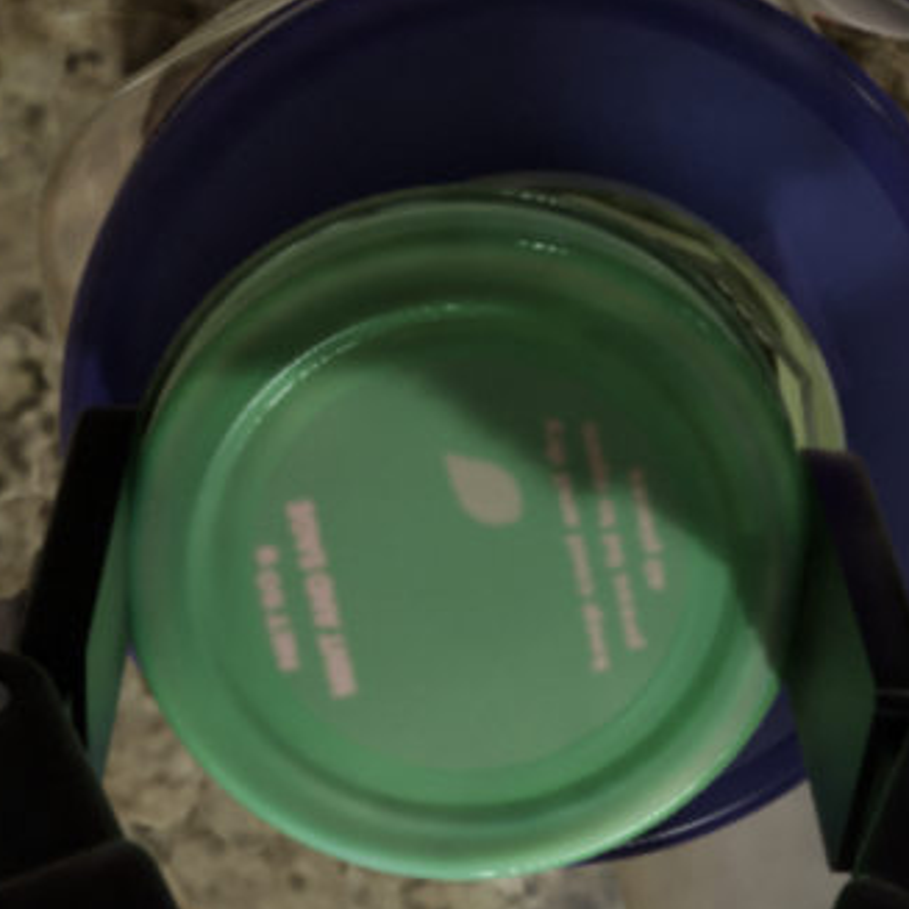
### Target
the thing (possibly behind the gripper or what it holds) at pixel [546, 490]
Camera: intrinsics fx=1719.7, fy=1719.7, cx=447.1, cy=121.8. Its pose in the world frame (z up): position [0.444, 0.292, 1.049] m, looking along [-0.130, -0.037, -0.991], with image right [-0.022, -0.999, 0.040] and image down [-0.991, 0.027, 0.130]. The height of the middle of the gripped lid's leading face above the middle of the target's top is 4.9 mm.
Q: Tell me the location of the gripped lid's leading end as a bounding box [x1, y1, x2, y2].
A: [125, 185, 798, 818]

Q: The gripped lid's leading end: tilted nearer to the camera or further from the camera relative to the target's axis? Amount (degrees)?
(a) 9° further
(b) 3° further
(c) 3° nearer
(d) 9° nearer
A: c

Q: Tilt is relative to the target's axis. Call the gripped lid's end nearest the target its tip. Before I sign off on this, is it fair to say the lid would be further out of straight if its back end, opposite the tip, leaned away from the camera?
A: Yes

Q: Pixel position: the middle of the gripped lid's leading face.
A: (463, 512)

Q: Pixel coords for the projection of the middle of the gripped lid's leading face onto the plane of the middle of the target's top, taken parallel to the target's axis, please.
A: (461, 496)

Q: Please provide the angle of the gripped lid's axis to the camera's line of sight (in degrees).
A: 23°

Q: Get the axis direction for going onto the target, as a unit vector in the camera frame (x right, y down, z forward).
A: [-0.04, -0.13, 0.99]

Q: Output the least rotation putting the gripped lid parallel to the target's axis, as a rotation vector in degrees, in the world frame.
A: [1, 3, 0]

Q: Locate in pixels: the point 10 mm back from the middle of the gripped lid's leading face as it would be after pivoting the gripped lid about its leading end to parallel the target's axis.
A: (468, 547)

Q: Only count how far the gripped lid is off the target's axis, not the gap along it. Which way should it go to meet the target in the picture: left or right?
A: Right

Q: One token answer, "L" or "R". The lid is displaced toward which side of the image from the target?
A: L

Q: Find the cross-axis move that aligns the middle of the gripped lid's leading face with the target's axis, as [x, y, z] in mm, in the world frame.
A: [0.4, -9.4, 0.0]
